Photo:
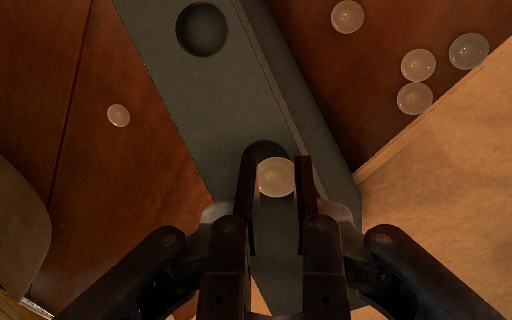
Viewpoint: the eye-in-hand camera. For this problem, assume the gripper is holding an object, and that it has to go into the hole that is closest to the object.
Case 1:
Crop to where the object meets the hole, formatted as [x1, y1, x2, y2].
[230, 100, 350, 220]
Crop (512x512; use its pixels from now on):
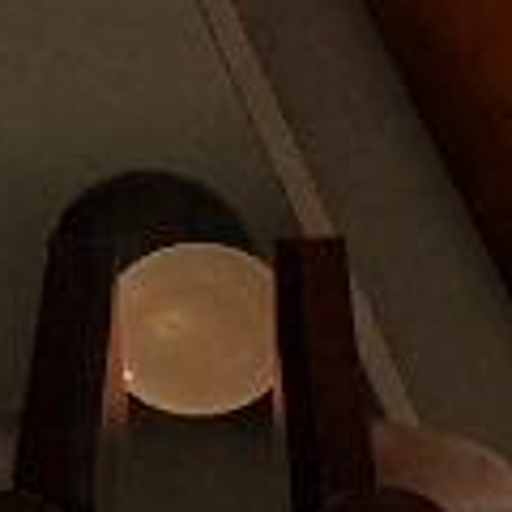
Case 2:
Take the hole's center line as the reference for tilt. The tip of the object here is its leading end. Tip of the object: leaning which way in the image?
Left
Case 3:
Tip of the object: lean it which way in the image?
Right
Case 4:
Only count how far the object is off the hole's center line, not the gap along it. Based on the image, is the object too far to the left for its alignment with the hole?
No
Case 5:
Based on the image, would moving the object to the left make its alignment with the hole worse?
No
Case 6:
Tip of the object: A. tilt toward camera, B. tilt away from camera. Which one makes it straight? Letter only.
B
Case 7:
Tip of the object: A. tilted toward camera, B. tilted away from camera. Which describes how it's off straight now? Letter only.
A
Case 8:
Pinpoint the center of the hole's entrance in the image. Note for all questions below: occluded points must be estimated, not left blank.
(148, 273)
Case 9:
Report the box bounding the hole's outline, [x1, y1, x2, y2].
[42, 170, 255, 373]
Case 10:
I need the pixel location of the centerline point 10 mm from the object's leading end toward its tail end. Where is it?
(196, 368)
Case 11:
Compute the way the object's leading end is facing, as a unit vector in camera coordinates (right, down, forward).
[0.06, -0.59, 0.81]
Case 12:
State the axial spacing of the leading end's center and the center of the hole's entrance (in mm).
5.3
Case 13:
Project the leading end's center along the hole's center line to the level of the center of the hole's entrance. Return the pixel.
(202, 291)
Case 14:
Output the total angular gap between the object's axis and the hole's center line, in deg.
21
